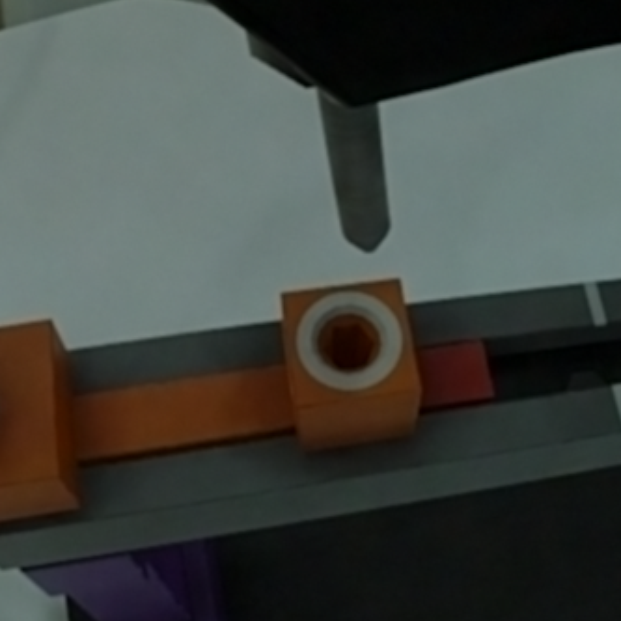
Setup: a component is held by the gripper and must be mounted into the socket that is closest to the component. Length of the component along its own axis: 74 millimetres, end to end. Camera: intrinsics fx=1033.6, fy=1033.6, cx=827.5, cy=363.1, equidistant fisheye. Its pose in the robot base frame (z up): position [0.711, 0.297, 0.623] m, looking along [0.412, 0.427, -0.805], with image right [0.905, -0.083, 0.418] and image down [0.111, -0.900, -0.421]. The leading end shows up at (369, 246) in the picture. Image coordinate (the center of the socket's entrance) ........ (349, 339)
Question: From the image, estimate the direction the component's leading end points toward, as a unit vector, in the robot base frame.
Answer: [0.13, 0.04, -0.99]
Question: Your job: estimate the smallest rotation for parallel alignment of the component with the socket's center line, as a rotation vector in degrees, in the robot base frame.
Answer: [-2, 7, 0]
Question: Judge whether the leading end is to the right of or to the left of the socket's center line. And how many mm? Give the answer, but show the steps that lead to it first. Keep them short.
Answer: Leading end at (369, 246), socket at (349, 339)
Gap along the axis ≈ 24.6 mm
Pushed straight in, it lands at (362, 338)
Its miss has a component of 13.0 px to the right
Scale that way ≈ 6.96 px/mm
Offset = 13.0 / 6.96 = 1.9 mm
=> right, 1.9 mm
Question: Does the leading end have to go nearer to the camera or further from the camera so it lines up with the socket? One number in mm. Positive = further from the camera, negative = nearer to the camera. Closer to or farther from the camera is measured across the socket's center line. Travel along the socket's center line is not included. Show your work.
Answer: Leading end at (369, 246), socket at (349, 339)
Gap along the axis ≈ 24.6 mm
Pushed straight in, it lands at (362, 338)
Its miss has a component of 2.1 px further from the camera
Scale that way ≈ 6.47 px/mm
Offset = 2.1 / 6.47 = 0.3 mm
=> -0.3
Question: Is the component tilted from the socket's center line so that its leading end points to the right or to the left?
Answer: right
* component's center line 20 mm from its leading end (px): (354, 150)
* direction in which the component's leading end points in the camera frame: [-0.30, 0.40, 0.87]
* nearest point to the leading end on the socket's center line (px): (354, 248)
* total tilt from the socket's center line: 8 degrees
